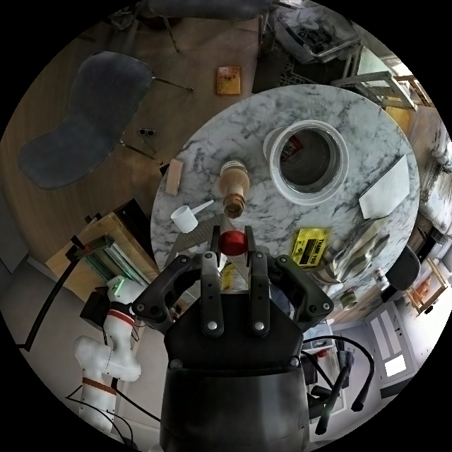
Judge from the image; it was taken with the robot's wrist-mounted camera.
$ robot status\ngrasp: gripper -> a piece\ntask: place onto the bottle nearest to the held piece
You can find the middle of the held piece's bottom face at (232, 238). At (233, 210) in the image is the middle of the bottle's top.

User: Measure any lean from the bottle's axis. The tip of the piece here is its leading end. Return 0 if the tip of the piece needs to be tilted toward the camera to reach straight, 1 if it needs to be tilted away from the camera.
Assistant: 1
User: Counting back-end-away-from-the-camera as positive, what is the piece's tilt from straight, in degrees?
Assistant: 13 degrees
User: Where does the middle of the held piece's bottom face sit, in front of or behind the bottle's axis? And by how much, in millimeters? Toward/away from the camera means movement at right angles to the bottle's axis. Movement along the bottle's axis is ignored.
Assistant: 9 mm behind
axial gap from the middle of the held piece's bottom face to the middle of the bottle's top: 36 mm
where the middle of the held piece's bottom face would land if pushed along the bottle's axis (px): (232, 218)
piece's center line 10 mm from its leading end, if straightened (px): (232, 245)
